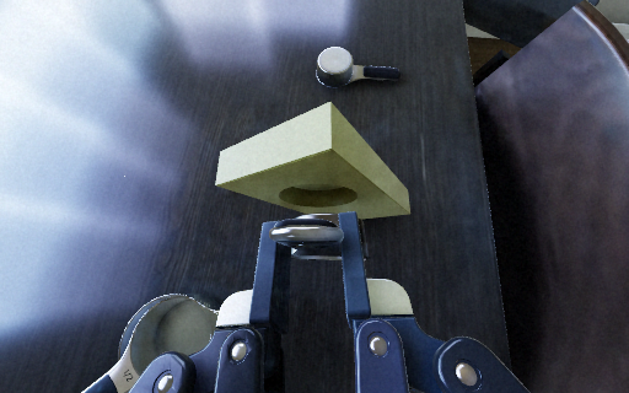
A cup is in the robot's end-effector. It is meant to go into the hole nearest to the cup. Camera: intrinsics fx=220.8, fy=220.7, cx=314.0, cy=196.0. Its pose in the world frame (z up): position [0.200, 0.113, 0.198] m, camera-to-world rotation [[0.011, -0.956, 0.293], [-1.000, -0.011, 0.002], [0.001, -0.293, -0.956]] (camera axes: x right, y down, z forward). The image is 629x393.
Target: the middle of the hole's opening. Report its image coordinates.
(318, 197)
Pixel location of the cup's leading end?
(325, 221)
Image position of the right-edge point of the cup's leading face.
(362, 221)
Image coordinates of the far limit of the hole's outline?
(318, 207)
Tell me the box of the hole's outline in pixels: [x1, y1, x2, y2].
[278, 183, 357, 207]
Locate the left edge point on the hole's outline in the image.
(279, 197)
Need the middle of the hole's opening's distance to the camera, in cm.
17.9 cm
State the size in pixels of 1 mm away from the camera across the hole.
0.4
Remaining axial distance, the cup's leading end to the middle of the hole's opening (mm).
20.0 mm
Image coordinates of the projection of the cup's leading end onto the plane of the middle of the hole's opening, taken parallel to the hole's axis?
(325, 196)
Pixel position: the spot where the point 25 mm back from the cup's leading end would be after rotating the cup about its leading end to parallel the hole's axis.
(325, 254)
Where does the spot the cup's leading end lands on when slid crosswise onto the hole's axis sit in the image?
(317, 221)
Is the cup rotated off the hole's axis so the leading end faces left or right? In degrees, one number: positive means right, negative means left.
0
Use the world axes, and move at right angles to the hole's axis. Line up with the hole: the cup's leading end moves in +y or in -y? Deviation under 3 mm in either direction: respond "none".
+y
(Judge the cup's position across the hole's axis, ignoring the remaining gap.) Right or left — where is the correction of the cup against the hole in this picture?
Left
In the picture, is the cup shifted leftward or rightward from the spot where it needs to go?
It's shifted rightward.
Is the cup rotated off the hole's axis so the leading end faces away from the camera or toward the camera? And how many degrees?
Away, 1°
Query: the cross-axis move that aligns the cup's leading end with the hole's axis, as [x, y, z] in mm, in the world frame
[0.0, 5.5, -3.6]
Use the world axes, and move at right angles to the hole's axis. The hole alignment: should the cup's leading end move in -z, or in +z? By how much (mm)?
Can't tell exactly from this view: probably between 16.0 mm -z and 2.0 mm -z. I'd look again from closer, or from another side.
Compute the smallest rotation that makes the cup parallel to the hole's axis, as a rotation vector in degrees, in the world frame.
[0, -1, 0]
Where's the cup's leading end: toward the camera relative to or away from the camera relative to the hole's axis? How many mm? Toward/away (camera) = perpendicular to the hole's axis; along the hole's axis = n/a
Can't tell exactly from this view: probably between 7.0 mm toward and 8.0 mm away. A closer look or another angle would help.
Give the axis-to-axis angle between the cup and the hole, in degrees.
1°
